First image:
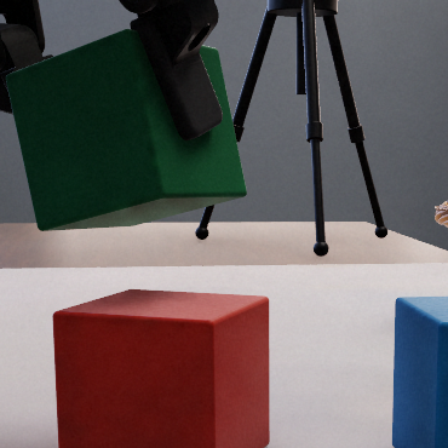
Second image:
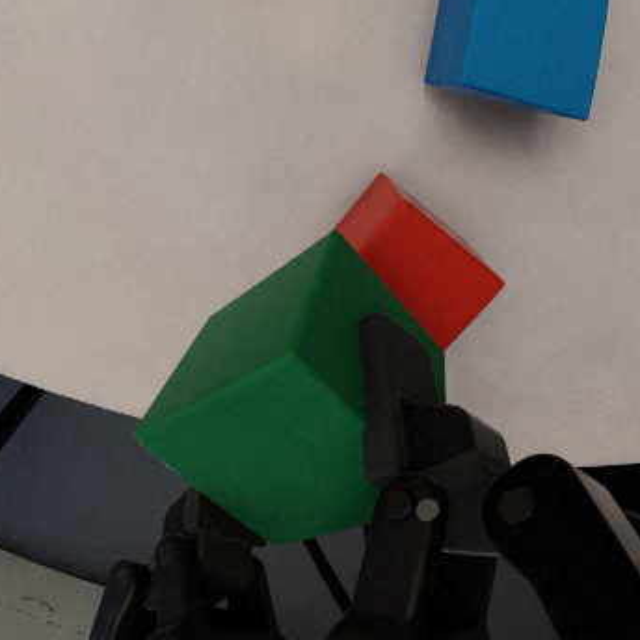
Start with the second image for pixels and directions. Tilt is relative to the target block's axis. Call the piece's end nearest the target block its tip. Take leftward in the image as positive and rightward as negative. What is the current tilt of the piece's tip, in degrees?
-14°
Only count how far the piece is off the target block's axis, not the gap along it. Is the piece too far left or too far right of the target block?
left
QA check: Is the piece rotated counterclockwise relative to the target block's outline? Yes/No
No
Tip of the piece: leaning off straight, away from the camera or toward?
Toward
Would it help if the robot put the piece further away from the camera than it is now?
Yes
